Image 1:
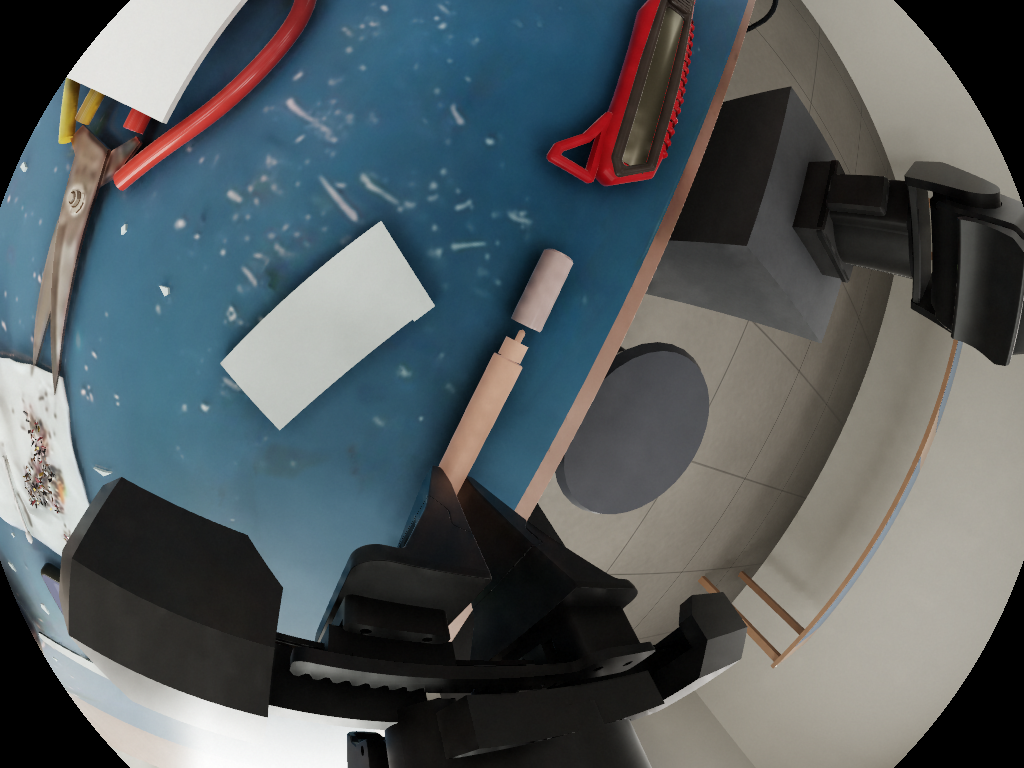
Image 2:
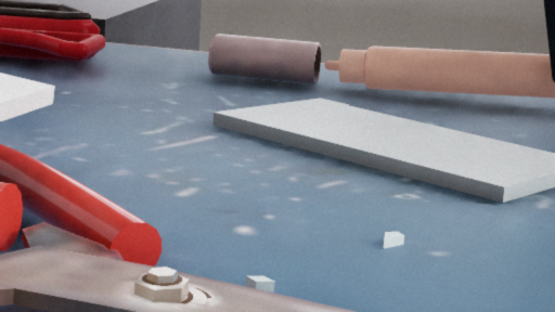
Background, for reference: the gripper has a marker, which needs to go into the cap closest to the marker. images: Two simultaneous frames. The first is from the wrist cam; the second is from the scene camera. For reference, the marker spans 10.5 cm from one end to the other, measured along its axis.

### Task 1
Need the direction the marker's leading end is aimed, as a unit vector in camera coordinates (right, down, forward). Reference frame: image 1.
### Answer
[0.45, -0.89, -0.11]

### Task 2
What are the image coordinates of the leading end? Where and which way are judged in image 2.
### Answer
x=324, y=65

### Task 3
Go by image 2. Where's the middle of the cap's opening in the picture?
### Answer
x=317, y=63

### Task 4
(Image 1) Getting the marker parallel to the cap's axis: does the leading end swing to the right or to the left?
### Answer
left

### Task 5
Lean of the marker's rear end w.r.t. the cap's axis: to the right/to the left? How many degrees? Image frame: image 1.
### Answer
2° left

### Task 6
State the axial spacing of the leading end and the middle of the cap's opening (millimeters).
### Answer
2

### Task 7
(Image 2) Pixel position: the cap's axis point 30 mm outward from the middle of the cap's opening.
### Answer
x=428, y=74

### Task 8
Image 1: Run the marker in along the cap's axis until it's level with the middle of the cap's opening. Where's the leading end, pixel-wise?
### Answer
x=525, y=325

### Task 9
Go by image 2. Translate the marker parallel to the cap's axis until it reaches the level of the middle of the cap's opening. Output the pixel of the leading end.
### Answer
x=317, y=64

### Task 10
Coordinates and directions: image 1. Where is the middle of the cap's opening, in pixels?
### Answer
x=525, y=325

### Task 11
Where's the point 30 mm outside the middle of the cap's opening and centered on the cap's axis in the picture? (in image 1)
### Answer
x=491, y=397

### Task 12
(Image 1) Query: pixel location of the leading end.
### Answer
x=523, y=330

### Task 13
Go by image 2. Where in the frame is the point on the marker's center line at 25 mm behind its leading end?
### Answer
x=416, y=69

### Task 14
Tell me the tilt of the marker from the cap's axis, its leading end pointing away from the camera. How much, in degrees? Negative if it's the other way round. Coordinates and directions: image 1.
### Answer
4

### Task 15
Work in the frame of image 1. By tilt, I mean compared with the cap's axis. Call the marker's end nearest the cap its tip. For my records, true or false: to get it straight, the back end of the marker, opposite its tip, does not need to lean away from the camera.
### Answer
False
